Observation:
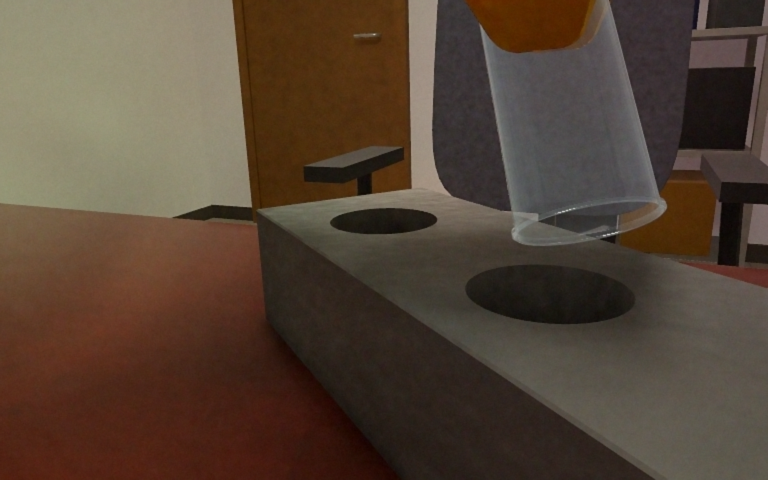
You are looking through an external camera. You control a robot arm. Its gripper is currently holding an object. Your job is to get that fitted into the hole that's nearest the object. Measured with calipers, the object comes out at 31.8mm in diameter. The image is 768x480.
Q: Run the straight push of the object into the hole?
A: No. Tilt the object's tail end 15° to the right, pivoting on its bottom. Move the object 7.2 mm to the left and 4.6 mm nearer to the camera. Then guide it straight in.
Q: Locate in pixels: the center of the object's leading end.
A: (586, 222)
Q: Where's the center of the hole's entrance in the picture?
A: (547, 290)
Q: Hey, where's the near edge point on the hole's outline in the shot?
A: (542, 323)
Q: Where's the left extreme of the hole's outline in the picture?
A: (466, 283)
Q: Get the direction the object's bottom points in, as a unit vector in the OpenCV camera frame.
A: [0.27, 0.95, 0.18]
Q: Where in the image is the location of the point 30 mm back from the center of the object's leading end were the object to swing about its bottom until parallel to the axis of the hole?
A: (596, 77)
